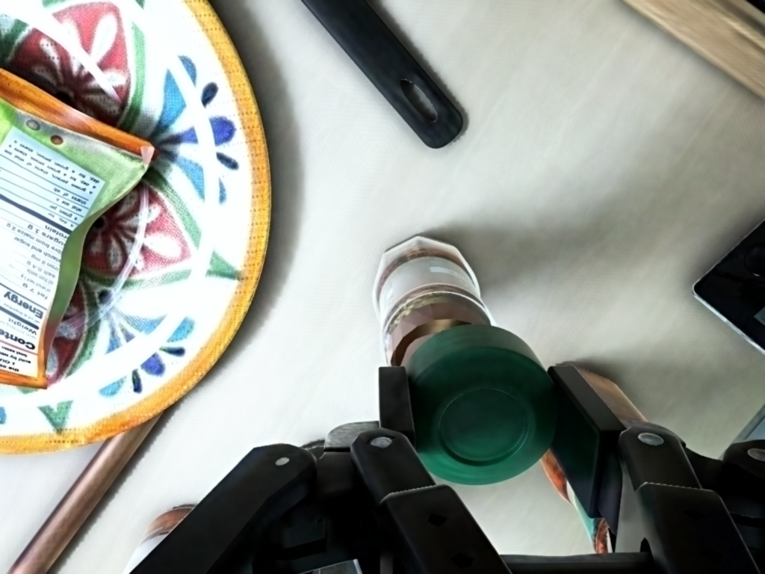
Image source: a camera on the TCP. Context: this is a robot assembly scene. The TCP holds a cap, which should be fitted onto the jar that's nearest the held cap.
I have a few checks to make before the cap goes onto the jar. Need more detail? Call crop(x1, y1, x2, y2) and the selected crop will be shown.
crop(330, 260, 560, 490)
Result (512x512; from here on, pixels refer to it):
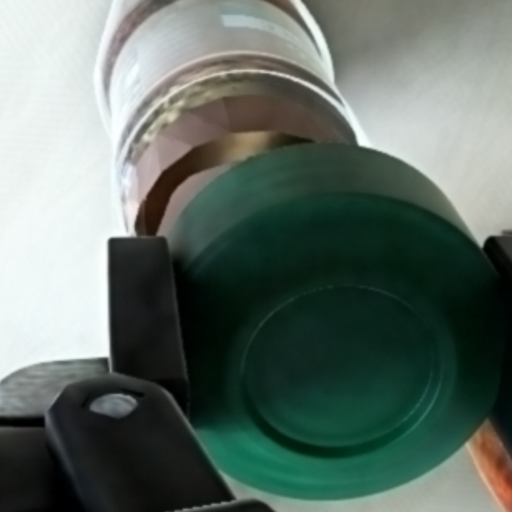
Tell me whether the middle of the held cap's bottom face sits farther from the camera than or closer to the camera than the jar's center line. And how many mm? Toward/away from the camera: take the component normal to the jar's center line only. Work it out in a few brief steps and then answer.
Leading end at (314, 286), jar at (257, 254)
Gap along the axis ≈ 14.9 mm
Pushed straight on, it lands at (297, 239)
Its miss has a component of 3.4 px closer to the camera
Scale that way ≈ 6.73 px/mm
Offset = 3.4 / 6.73 = 0.5 mm
Final answer: 0.5 mm closer
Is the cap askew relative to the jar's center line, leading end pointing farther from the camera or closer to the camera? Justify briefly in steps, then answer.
If it were straight, the cap would be seen about 27° from end-on
It's seen about 32° from end-on
Its tail end leans 32 - 27 = 5° farther from the camera, so its leading end points closer to the camera
Final answer: closer
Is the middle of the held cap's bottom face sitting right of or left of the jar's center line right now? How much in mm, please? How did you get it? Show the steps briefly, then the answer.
Leading end at (314, 286), jar at (257, 254)
Gap along the axis ≈ 14.9 mm
Pushed straight on, it lands at (297, 239)
Its miss has a component of 43.5 px right
Scale that way ≈ 7.33 px/mm
Offset = 43.5 / 7.33 = 5.9 mm
Final answer: 5.9 mm right
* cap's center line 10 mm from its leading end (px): (327, 329)
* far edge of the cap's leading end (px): (352, 414)
